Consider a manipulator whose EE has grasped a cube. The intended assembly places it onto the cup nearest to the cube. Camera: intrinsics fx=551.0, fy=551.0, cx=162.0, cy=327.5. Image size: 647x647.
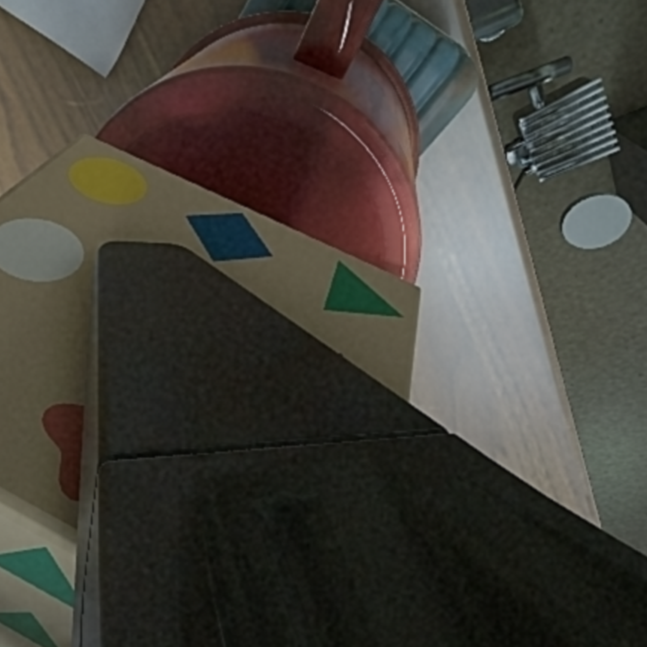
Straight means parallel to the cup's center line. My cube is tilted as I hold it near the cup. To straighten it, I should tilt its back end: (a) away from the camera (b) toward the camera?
b
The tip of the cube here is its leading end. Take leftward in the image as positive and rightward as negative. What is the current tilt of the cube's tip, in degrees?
-3°
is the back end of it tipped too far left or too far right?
left
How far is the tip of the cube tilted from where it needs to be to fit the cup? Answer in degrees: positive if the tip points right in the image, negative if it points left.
+3°
